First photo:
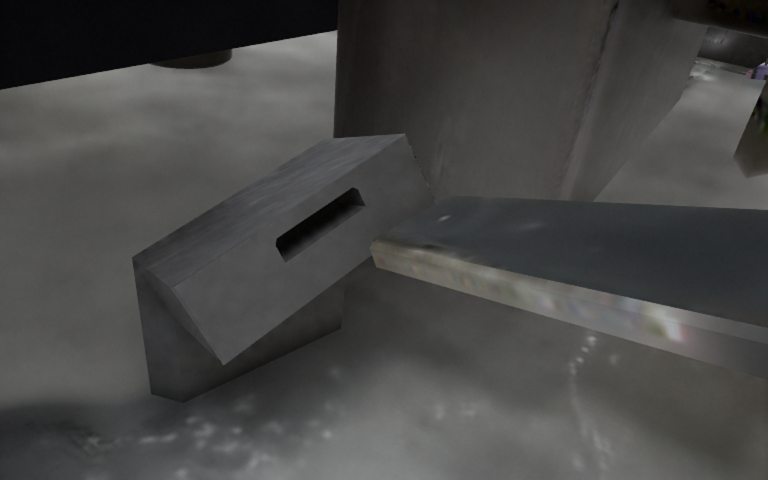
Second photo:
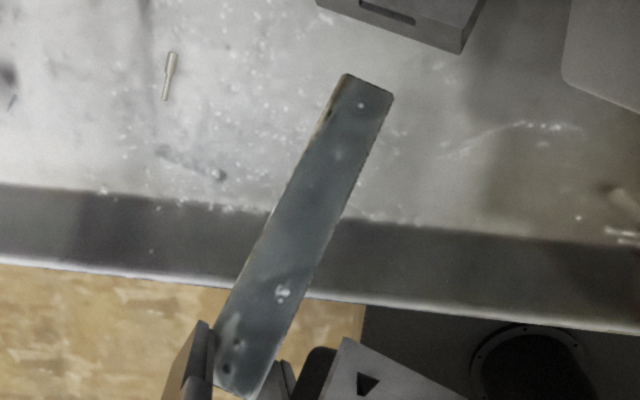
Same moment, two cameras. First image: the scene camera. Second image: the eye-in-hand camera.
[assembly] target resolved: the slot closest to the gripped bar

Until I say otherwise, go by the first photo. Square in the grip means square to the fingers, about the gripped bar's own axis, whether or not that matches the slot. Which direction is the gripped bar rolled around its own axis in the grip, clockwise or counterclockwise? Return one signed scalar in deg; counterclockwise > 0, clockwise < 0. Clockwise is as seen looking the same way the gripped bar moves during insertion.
24
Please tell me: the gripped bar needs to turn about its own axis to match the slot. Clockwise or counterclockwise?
counterclockwise
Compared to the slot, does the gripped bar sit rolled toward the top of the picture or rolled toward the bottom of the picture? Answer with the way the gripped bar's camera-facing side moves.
up
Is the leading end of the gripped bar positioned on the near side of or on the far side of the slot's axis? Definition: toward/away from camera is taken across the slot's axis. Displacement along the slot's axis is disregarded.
far side
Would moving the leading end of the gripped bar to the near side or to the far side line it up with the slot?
near side
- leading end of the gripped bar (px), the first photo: [411, 228]
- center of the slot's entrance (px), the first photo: [321, 223]
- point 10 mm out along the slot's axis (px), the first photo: [341, 227]
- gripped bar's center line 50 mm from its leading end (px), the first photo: [633, 259]
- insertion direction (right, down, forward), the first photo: [-0.53, -0.11, 0.84]
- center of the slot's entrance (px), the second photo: [386, 12]
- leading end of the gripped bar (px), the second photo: [369, 83]
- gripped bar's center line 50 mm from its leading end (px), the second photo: [315, 197]
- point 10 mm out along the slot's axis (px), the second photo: [375, 34]
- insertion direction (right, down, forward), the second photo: [0.44, -0.90, 0.05]
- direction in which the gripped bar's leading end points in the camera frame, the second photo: [0.43, -0.90, 0.07]
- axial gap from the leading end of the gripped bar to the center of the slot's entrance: 28.7 mm
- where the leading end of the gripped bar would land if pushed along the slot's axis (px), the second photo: [400, 20]
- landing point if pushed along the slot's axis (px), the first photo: [344, 217]
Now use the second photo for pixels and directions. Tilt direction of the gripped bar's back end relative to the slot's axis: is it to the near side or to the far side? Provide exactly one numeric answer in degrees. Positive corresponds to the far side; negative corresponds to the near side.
-1
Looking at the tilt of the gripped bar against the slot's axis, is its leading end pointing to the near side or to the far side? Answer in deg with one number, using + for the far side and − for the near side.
1
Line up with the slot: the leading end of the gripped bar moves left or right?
left
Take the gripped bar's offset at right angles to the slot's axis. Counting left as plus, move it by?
6.2 mm
